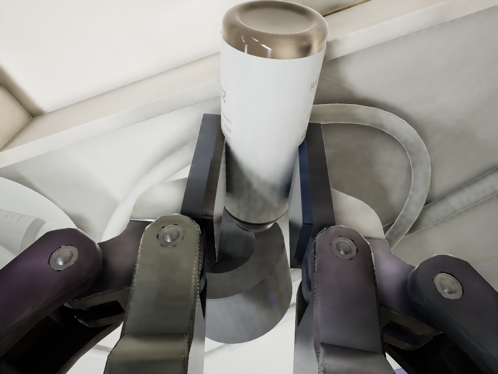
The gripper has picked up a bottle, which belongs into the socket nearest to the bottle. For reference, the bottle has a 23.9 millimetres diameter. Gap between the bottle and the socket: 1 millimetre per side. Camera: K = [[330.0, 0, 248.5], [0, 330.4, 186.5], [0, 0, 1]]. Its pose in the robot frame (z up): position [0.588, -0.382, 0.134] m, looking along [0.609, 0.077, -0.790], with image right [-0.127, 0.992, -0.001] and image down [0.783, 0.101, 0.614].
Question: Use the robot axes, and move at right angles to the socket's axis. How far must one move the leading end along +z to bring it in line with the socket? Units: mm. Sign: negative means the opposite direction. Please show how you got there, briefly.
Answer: Move right ≈ -14.6 mm, along [-0.30, 0.93, -0.23]
Move farther from the camera ≈ 0.7 mm, along [0.07, -0.22, -0.97]
z: -14.6 × -0.23 + 0.7 × -0.97 = 2.7 mm
Answer: 2.7
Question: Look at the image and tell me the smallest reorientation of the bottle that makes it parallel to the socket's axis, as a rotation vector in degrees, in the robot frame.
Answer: [3, -9, 14]
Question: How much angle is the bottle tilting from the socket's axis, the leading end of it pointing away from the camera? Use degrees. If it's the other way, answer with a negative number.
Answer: 13
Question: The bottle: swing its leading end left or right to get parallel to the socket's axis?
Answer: Right
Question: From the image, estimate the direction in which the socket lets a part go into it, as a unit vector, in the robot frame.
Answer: [0.95, 0.31, 0.00]
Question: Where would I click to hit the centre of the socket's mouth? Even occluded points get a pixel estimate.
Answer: (223,246)
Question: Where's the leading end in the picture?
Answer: (253,214)
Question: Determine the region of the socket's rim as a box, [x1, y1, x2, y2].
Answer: [191, 222, 255, 273]
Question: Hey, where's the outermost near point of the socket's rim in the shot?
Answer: (229,271)
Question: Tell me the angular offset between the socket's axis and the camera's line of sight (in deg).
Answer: 44
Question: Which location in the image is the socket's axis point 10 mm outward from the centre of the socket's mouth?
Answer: (217,228)
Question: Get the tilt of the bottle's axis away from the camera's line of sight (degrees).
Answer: 38
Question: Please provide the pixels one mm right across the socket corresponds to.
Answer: 2.6
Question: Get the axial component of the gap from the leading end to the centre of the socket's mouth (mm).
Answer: 11.8
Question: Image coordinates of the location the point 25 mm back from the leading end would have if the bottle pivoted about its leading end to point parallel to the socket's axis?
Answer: (240,159)
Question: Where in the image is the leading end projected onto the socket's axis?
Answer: (215,224)
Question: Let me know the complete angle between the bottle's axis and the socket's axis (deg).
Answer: 17
